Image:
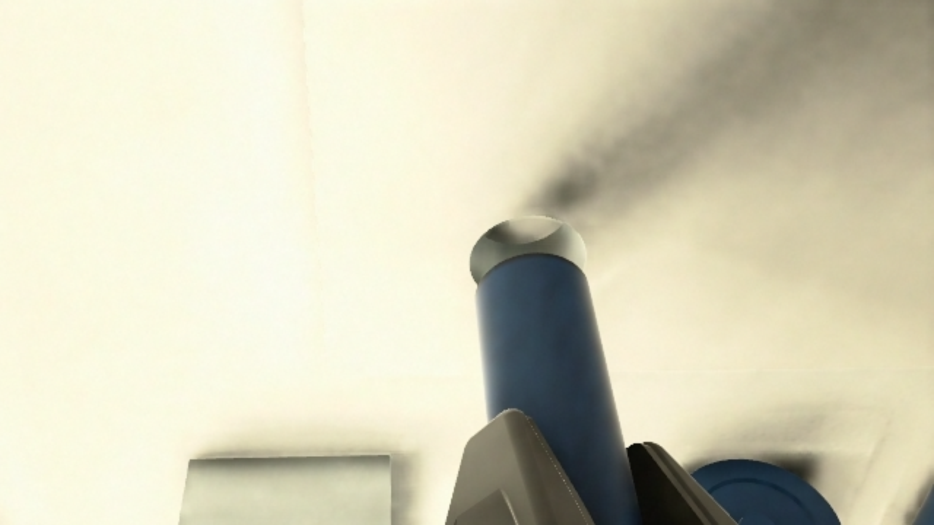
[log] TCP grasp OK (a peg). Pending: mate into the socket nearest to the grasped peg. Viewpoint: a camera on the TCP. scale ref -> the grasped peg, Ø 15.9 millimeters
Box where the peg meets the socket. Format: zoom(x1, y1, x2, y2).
zoom(330, 110, 730, 510)
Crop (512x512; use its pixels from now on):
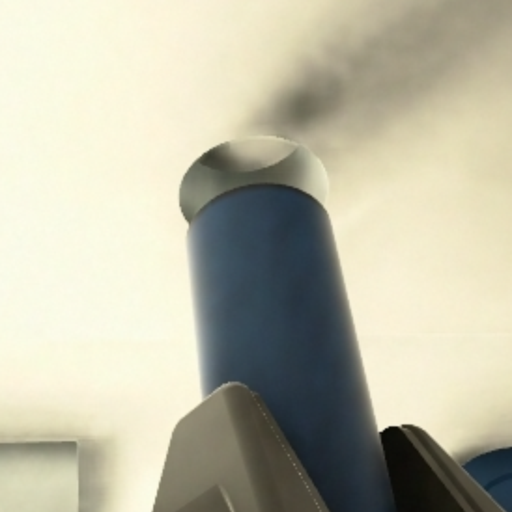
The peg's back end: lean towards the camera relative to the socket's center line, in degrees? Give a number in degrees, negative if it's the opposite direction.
0
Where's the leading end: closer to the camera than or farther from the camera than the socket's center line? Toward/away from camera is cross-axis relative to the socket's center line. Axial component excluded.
closer
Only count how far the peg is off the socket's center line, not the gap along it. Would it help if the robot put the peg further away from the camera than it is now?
Yes
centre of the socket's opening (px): (253, 194)
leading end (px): (258, 235)
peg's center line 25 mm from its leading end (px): (288, 416)
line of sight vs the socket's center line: 42 deg
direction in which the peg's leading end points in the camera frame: [-0.06, -0.66, 0.75]
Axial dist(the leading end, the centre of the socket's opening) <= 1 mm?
no
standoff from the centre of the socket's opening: 11.3 mm
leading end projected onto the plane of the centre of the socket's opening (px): (248, 167)
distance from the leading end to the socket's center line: 4.1 mm
